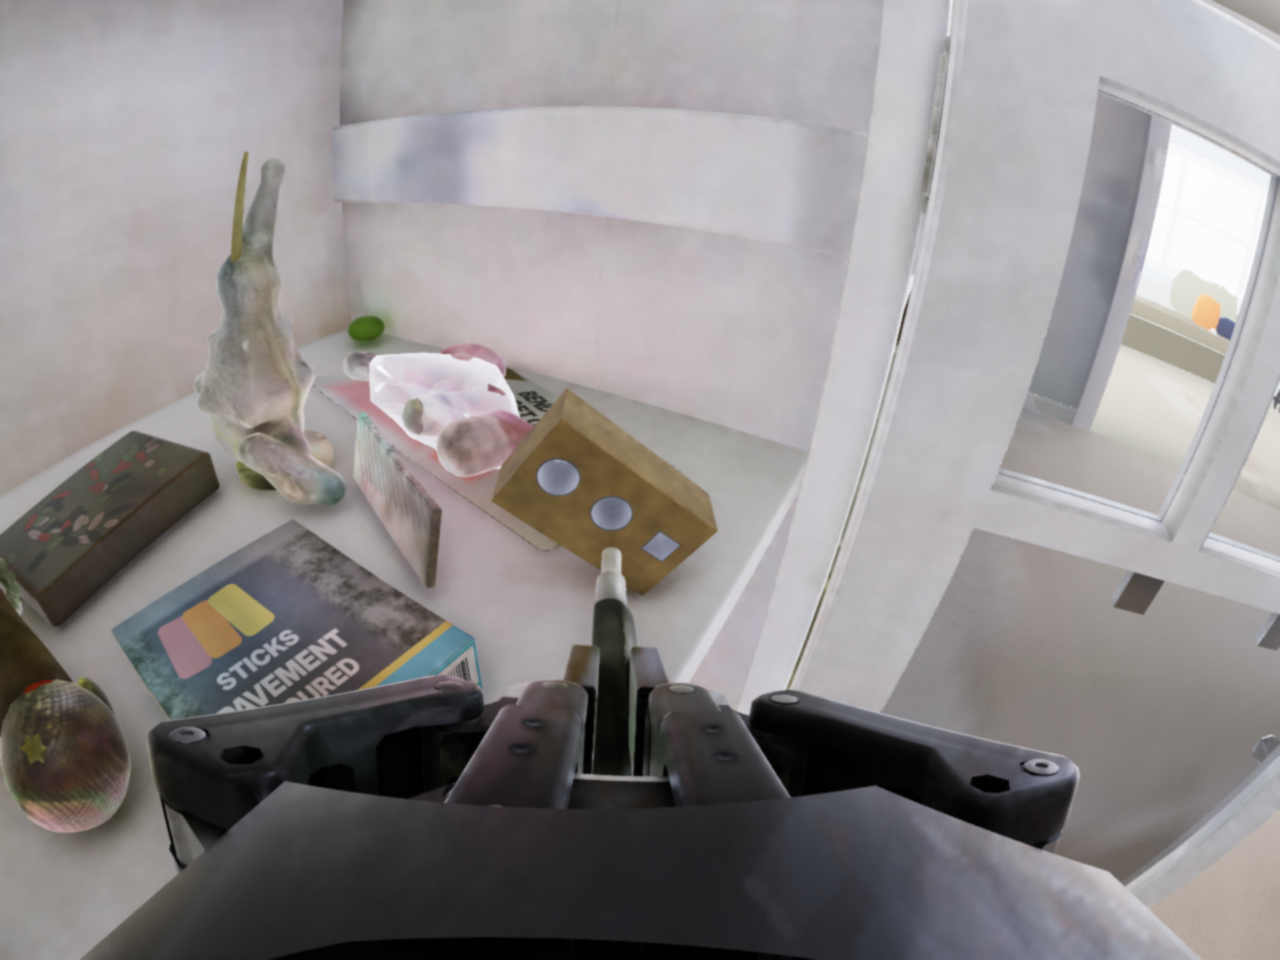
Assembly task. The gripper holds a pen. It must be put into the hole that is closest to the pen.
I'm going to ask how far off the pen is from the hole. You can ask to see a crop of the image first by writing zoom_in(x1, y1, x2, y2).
zoom_in(520, 470, 710, 660)
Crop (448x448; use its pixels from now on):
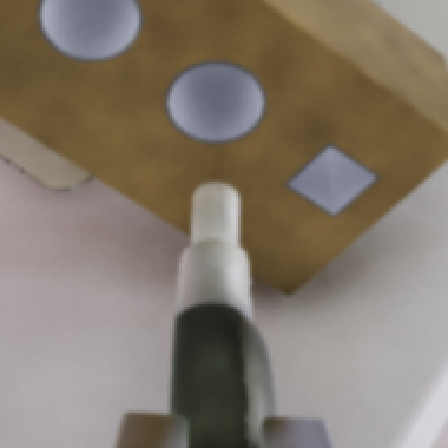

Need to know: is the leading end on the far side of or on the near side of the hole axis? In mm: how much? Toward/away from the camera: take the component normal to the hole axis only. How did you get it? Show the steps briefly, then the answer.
Leading end at (215, 196), hole at (215, 103)
Gap along the axis ≈ 20.8 mm
Pushed straight in, it lands at (215, 104)
Its miss has a component of 1.6 px to the far side
Scale that way ≈ 5.61 px/mm
Offset = 1.6 / 5.61 = 0.3 mm
Final answer: 0.3 mm to the far side

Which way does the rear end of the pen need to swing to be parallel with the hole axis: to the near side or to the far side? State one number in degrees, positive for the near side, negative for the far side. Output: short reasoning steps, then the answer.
If it were straight, the pen would be seen about 39° from end-on
It's seen about 47° from end-on
Its rear end leans 47 - 39 = 8° to the far side, so its leading end points to the near side
Final answer: 8

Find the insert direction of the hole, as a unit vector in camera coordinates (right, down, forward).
[-0.04, -0.54, 0.84]

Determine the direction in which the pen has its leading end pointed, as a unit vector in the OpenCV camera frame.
[-0.03, -0.64, 0.77]

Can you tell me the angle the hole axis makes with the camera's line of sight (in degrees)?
36

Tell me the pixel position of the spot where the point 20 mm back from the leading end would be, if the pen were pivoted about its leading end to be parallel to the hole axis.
(216, 300)
